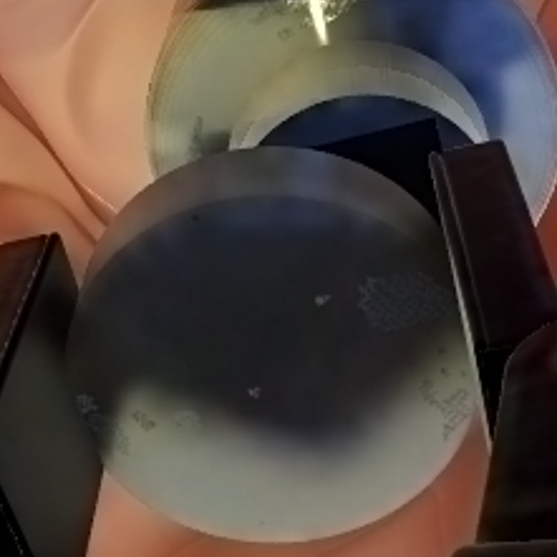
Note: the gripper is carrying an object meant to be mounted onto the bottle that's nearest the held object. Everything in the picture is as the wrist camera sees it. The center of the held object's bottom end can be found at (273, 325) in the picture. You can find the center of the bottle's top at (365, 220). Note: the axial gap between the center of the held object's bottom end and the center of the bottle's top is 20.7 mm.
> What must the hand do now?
Shift the object 10 mm right. Then slide it straight on.

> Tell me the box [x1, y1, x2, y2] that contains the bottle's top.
[230, 94, 500, 334]

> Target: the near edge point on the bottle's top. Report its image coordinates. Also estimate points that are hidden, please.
(362, 93)

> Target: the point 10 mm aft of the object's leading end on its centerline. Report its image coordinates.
(272, 381)

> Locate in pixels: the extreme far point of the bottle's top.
(367, 336)

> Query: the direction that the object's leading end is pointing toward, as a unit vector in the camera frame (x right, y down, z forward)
[0.00, -0.43, 0.90]

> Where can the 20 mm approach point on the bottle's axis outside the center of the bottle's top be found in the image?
(375, 310)

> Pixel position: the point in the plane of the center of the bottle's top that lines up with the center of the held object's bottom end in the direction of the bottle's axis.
(276, 230)

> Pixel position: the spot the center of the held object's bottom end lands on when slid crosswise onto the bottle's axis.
(375, 314)

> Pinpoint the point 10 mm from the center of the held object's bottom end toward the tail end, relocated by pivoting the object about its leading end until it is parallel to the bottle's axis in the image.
(272, 381)

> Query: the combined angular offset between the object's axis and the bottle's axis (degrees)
0°
